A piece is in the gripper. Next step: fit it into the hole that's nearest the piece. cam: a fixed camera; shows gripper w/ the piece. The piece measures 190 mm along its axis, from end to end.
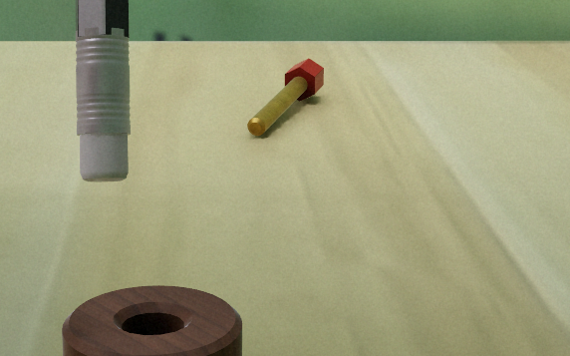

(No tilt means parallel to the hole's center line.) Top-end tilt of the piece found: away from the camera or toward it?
The top end is tilted 20° away from the camera.

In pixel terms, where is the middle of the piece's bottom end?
(104, 181)

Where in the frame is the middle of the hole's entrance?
(152, 318)

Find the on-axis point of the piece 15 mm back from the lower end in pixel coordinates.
(102, 74)

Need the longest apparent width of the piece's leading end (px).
49

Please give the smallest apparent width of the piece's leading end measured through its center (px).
2

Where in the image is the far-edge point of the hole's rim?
(152, 303)

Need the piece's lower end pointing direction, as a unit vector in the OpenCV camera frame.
[0.03, 1.00, -0.08]

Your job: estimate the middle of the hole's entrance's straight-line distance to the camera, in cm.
17.2 cm

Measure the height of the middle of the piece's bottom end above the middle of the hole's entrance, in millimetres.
21.2

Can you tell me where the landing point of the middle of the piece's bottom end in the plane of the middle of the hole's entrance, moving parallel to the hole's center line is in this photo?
(107, 321)
